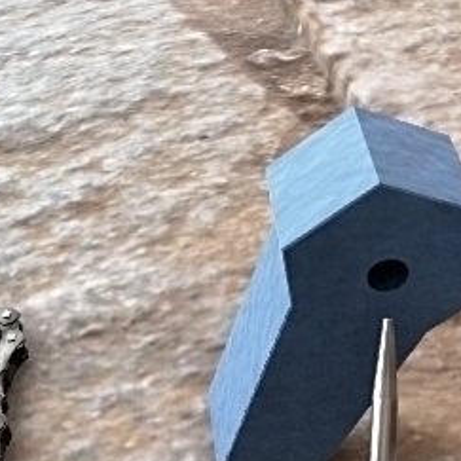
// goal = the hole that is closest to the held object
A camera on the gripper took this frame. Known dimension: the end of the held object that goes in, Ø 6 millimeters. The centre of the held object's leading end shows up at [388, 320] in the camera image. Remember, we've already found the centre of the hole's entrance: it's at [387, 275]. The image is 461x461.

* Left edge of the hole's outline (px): [367, 282]
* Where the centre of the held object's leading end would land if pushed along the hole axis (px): [376, 281]
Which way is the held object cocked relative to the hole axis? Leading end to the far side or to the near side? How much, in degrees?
15° to the near side
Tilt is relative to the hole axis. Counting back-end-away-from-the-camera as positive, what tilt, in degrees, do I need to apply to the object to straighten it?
-15 degrees
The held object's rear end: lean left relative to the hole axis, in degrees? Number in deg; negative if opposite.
+17
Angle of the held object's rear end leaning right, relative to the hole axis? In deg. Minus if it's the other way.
-17
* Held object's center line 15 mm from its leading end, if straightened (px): [402, 367]
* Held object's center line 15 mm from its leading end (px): [385, 379]
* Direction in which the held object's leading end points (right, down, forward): [0.03, -0.87, 0.49]
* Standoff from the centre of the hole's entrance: 13.6 mm
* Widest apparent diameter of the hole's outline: 43 px
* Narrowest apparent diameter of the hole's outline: 31 px
